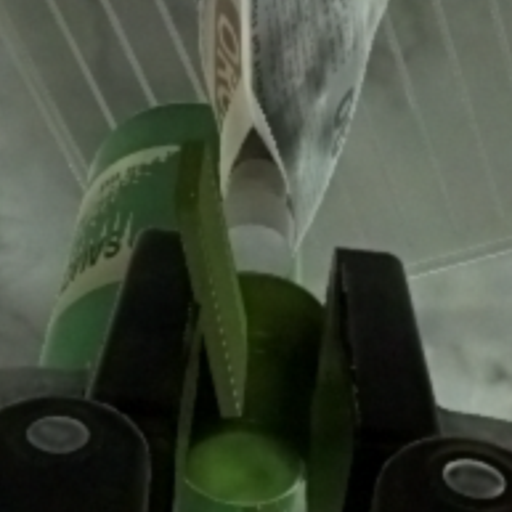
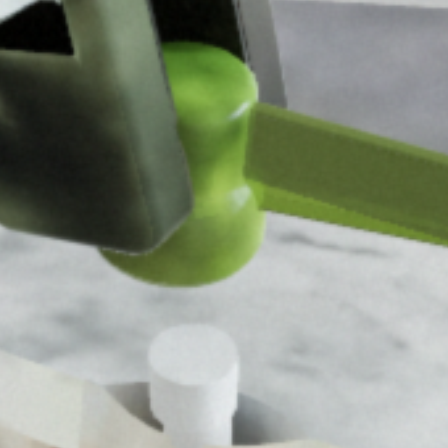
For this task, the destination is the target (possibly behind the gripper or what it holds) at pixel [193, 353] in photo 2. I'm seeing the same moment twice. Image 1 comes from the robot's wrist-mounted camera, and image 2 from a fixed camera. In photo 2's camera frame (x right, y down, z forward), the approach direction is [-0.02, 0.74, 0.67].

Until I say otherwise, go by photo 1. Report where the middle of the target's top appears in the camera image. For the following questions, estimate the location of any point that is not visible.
(251, 258)
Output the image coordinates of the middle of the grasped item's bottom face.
(250, 320)
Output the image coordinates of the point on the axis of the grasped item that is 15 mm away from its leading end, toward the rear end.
(243, 426)
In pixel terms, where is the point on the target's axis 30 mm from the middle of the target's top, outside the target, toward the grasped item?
(240, 437)
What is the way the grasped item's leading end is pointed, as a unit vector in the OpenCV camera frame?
[0.07, -0.71, 0.70]
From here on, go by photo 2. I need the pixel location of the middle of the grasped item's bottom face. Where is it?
(173, 240)
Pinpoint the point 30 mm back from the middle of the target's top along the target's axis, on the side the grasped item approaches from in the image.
(191, 124)
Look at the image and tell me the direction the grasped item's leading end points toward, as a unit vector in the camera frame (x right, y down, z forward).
[-0.09, 0.70, 0.71]
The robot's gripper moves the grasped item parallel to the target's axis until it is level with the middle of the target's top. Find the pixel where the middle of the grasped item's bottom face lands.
(175, 343)
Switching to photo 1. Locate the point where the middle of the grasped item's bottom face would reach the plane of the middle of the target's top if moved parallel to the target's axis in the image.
(255, 241)
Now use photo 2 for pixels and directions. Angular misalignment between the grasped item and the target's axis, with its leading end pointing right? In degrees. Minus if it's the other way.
-4.4
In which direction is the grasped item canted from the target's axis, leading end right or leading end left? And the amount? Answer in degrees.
Left, 4.4°
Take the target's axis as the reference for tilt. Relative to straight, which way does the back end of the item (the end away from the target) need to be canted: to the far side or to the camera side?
Far side
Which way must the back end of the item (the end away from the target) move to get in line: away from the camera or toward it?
Away from the camera
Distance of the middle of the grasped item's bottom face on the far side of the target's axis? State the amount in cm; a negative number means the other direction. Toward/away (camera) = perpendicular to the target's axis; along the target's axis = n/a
0.16
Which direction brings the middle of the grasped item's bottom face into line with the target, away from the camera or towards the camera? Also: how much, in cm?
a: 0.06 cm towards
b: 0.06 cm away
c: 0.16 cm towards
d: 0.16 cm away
c
